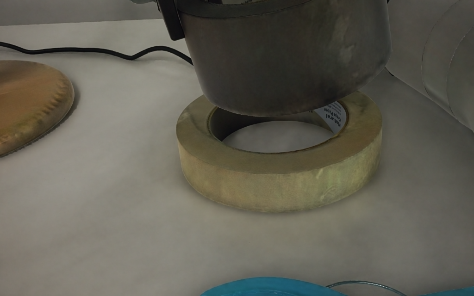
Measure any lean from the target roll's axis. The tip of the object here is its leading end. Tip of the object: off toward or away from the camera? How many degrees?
Away, 4°

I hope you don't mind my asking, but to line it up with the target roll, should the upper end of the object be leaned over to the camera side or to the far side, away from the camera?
Far side

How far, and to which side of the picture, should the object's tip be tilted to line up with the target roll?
10° to the left

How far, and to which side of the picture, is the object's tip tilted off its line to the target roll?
10° to the right

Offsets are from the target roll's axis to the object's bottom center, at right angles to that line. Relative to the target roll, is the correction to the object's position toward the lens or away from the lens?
Away from the lens

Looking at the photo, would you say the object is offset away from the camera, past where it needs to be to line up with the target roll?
No

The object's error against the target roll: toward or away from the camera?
Toward

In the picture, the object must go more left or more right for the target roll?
More left
